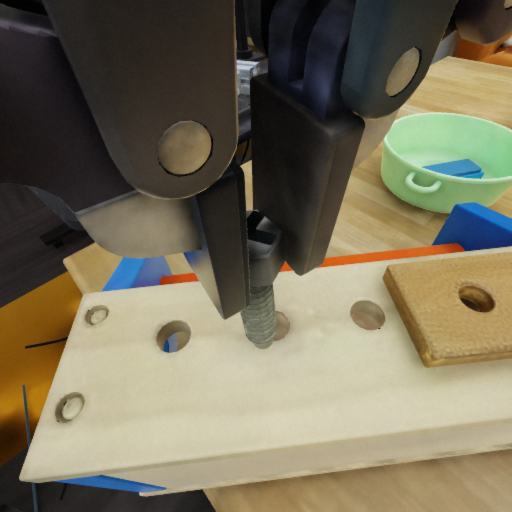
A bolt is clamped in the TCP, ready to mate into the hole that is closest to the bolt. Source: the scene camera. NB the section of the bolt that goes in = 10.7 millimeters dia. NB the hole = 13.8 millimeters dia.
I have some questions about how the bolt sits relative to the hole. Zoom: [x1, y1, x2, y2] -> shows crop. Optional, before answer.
[190, 280, 390, 480]
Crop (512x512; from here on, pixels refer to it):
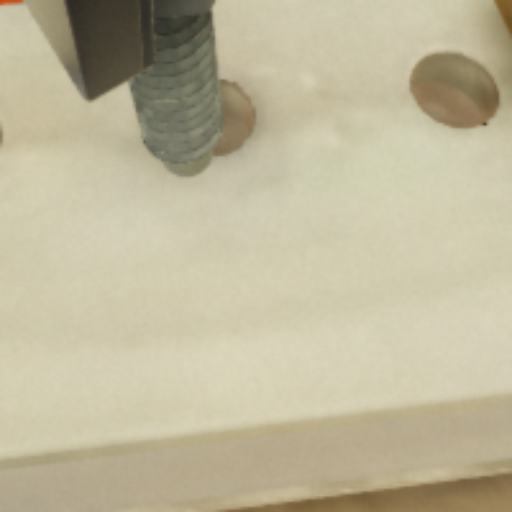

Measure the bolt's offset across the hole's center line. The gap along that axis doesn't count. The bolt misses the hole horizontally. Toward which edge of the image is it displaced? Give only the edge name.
left

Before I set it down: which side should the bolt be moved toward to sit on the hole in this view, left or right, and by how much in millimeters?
Right, 3.7 millimeters

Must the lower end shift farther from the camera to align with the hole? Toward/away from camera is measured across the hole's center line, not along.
yes

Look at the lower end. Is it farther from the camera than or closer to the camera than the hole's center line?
closer

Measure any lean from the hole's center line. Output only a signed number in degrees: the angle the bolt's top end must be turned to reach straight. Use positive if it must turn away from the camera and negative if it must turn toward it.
-4

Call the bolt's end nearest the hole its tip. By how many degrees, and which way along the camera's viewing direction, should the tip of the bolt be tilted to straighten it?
4° away from the camera

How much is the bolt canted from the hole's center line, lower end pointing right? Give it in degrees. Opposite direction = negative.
3
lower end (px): (187, 154)
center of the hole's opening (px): (209, 114)
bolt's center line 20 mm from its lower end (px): (173, 73)
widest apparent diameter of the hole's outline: 87 px
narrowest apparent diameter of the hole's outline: 79 px
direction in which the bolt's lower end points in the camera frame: [0.10, 0.70, 0.71]
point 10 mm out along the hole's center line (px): (209, 82)
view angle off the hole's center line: 28°

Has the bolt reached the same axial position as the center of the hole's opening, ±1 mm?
no
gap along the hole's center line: 10.8 mm
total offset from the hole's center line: 12.3 mm
